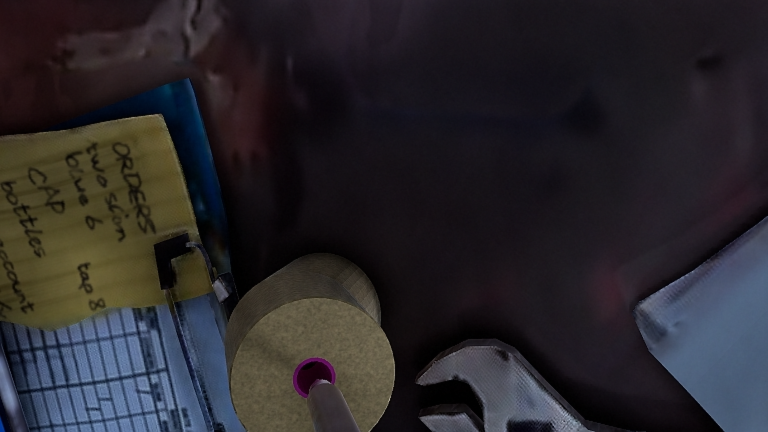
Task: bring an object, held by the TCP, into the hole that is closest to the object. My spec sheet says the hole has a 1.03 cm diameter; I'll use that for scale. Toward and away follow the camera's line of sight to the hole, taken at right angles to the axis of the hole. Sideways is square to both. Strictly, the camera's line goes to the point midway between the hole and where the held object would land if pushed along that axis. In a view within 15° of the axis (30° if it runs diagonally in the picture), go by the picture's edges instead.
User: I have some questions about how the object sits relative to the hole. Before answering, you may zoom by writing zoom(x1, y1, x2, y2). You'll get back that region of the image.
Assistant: zoom(280, 330, 380, 430)
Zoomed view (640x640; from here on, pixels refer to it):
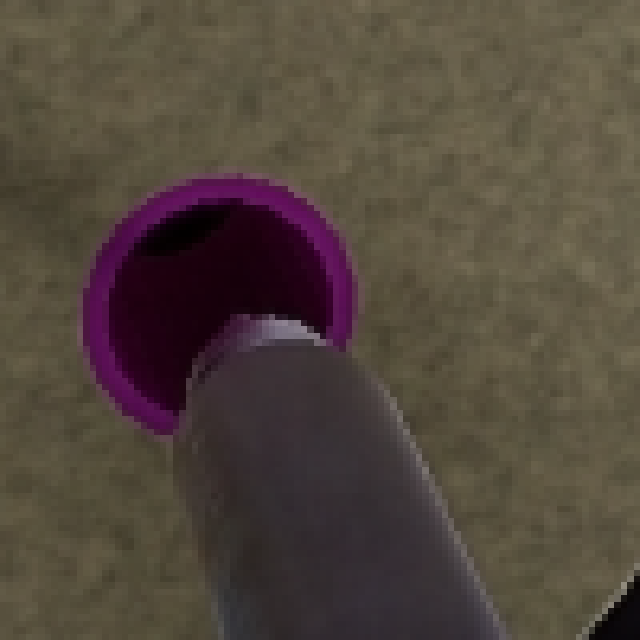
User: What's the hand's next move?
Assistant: Tilt the object's rear end 4.3° to the far side, pivoting on its leading end. Then slide it straight in.
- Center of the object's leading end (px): (237, 325)
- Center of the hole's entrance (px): (219, 310)
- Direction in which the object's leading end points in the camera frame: [-0.19, -0.06, 0.98]
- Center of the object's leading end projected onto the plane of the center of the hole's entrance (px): (231, 310)
